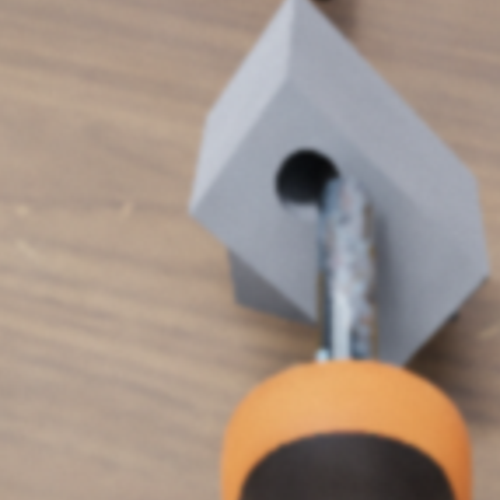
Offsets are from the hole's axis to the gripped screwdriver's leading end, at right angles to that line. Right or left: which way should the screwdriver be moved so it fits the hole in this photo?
left
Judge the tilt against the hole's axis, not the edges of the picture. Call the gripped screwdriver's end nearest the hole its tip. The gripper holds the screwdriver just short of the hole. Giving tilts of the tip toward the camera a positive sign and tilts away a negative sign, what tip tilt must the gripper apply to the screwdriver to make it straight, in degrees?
-11.6°
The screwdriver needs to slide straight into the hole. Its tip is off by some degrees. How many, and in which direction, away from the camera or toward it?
11.6 degrees, toward the camera.
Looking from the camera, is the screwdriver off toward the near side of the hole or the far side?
Far side
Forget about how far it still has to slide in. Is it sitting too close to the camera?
No
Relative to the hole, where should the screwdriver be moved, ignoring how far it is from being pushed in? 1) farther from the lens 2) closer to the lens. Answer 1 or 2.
2
